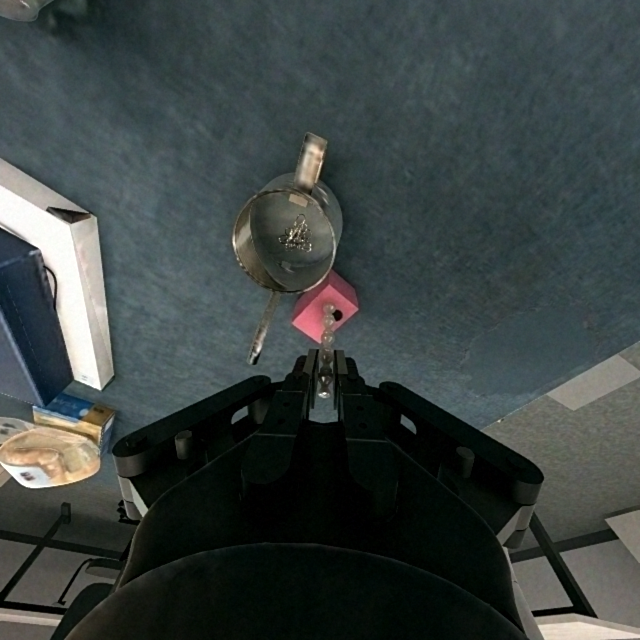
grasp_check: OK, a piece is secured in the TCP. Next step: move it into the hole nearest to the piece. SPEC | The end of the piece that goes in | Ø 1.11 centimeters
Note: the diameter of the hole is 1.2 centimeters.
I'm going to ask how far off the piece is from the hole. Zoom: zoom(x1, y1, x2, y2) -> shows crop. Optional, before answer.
zoom(270, 250, 370, 350)
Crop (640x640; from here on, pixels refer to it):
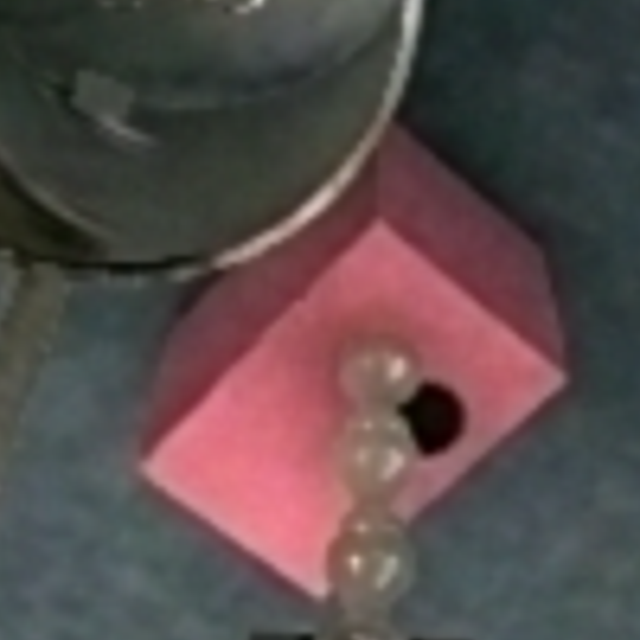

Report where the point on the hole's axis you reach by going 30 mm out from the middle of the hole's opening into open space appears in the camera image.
[426, 547]

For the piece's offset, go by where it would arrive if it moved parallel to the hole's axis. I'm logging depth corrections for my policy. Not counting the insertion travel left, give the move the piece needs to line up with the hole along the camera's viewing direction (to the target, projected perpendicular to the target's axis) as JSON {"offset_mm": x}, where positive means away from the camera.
{"offset_mm": 11}

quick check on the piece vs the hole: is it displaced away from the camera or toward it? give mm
toward the camera, 11 mm

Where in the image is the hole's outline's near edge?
[421, 382]

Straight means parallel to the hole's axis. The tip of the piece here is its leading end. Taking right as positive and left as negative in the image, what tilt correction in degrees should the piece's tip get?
-3°

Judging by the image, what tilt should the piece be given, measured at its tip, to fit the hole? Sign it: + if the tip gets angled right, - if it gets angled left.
-3°

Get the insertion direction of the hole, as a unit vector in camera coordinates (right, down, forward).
[0.04, -0.54, 0.84]

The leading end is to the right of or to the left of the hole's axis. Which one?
Left

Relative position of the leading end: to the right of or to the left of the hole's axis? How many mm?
Left, 5 mm

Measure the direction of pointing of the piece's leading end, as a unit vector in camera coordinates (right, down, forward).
[0.07, -0.77, 0.64]

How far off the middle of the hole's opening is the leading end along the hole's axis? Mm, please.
2 mm

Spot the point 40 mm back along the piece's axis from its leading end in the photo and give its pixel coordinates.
[366, 605]

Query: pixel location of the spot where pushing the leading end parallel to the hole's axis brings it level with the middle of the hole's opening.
[381, 350]

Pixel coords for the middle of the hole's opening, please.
[421, 419]

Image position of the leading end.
[381, 357]

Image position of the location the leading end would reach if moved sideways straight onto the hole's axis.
[422, 427]

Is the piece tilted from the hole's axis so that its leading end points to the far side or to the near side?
Near side

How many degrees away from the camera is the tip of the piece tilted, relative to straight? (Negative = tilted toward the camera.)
-18°
